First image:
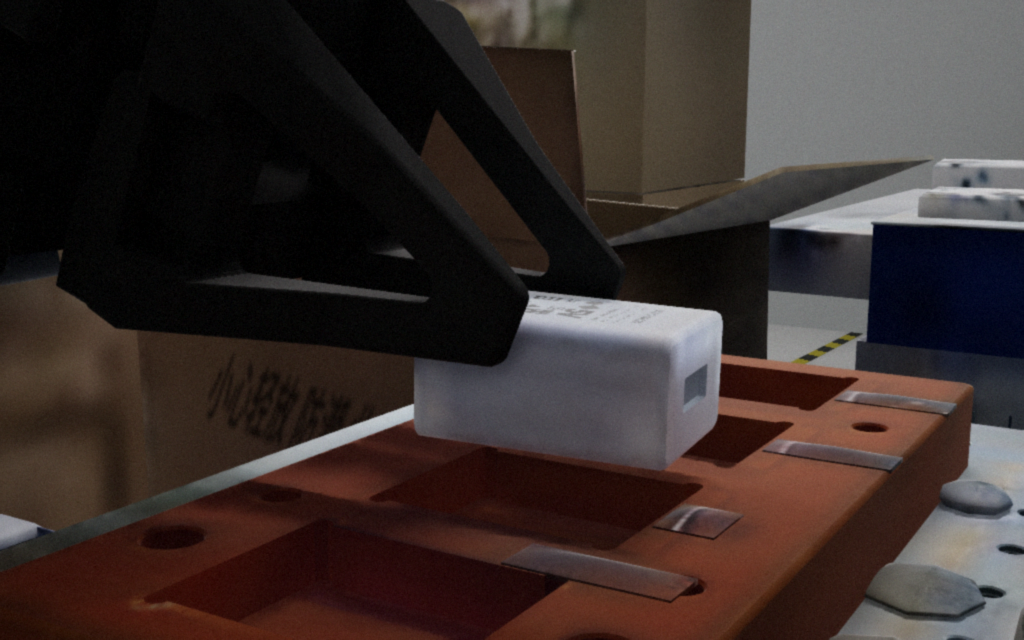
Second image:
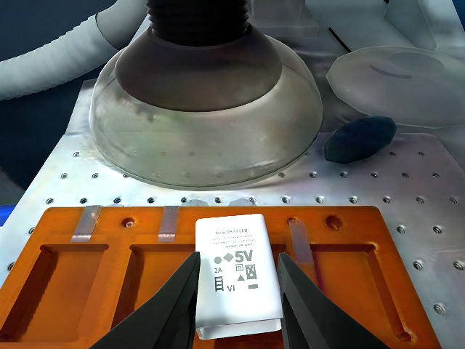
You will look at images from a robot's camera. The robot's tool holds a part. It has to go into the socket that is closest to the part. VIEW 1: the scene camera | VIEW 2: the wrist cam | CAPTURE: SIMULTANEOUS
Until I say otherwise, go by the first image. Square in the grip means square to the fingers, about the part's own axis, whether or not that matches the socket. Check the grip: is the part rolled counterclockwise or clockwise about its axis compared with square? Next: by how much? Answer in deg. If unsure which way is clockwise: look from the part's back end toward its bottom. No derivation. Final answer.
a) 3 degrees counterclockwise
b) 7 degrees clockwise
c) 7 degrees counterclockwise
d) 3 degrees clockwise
c
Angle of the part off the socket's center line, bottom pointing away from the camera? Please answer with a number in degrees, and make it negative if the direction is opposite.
0
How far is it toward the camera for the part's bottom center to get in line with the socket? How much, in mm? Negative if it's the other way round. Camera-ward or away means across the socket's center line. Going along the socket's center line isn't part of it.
8.9
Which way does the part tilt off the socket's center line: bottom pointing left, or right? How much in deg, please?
0 degrees
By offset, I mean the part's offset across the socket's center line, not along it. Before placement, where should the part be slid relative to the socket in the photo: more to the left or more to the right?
It should be slid more to the left.
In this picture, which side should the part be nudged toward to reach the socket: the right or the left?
It should be nudged toward the left.
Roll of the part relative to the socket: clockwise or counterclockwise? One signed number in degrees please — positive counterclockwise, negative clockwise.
6
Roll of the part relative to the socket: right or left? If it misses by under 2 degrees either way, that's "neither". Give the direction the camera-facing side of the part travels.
right
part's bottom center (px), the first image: (570,433)
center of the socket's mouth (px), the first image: (539,491)
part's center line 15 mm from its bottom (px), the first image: (572,352)
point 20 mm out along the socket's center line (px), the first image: (540,380)
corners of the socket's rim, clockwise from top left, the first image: (364,498), (484,445), (708,485), (611,552)
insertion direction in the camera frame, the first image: [-0.01, 0.98, 0.18]
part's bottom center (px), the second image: (234,280)
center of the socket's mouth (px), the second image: (254,287)
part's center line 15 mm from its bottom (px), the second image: (235,268)
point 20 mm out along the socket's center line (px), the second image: (258,272)
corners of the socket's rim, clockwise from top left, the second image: (218,243), (286,243), (301,342), (215,342)
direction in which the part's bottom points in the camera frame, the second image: [-0.01, 0.66, 0.75]
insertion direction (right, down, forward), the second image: [0.00, 0.66, 0.75]
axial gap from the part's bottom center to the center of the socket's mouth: 8.3 mm
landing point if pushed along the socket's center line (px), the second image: (234,286)
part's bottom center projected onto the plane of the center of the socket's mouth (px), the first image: (569,477)
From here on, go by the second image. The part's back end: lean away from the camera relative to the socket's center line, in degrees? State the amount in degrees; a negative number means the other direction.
1
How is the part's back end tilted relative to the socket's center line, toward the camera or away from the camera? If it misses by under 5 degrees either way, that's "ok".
ok
